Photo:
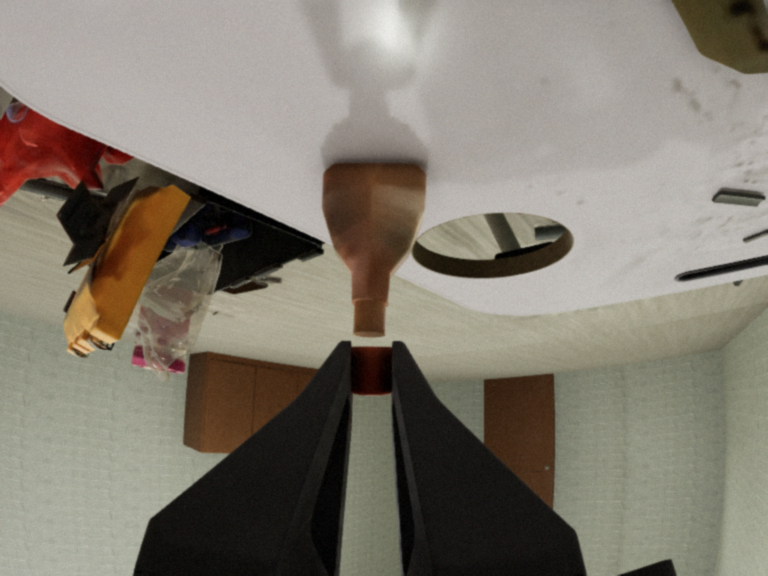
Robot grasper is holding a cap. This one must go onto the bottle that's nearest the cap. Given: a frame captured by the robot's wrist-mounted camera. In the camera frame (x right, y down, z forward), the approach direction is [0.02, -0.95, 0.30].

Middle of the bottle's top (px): [369, 334]
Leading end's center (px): [371, 346]
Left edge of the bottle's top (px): [352, 334]
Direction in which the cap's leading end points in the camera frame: [0.00, -0.99, 0.16]
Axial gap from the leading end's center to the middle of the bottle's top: 3.8 mm
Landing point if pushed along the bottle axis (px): [372, 333]
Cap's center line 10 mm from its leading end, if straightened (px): [370, 381]
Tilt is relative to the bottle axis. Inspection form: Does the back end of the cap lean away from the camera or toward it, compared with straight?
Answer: The back end leans 8.3° away from the camera.
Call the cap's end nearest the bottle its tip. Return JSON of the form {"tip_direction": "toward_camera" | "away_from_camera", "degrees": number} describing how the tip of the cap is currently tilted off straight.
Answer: {"tip_direction": "toward_camera", "degrees": 8.3}
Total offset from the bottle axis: 2.3 mm
